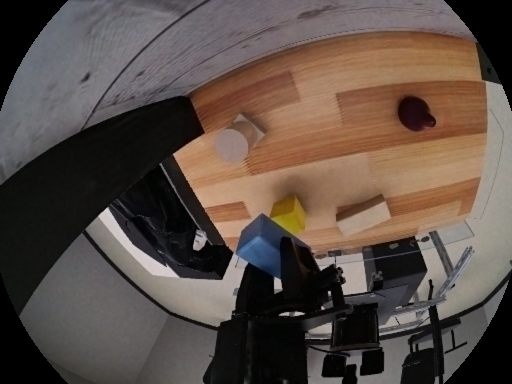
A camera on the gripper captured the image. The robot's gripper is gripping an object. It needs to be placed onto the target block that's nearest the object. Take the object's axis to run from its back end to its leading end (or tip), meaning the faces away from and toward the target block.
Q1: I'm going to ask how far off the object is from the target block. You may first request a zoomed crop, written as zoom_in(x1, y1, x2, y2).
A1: zoom_in(220, 170, 330, 280)
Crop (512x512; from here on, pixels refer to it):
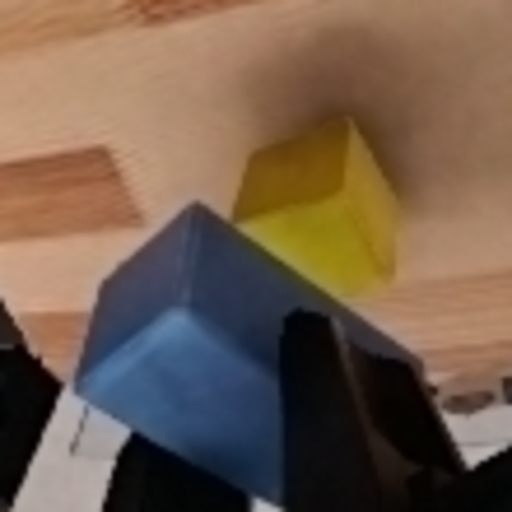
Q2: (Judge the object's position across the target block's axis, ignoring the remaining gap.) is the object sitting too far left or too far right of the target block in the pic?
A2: too far left
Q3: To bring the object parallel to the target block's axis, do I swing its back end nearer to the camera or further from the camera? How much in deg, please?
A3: further, 5°
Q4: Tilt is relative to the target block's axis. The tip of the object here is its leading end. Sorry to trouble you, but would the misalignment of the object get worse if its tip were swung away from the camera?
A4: Yes
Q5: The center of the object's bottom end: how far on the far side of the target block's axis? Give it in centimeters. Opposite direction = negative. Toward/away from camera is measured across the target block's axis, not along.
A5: -1.25
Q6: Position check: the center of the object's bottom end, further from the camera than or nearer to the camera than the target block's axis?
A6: nearer
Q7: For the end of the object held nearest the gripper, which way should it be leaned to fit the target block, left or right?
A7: left
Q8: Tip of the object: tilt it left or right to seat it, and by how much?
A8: Right by 8°
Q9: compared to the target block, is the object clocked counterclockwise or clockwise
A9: counterclockwise
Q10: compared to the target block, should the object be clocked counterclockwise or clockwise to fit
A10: clockwise
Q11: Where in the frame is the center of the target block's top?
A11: (310, 258)
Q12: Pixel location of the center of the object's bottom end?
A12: (268, 324)
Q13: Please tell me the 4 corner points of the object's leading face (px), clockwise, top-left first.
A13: (97, 282), (196, 193), (427, 359), (323, 425)
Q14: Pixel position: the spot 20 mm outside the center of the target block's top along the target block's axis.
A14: (298, 323)
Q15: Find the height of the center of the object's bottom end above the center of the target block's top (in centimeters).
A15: 3.27 cm
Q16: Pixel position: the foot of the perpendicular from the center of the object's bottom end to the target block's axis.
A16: (289, 369)
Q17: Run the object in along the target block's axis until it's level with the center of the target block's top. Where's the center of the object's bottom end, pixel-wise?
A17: (292, 213)
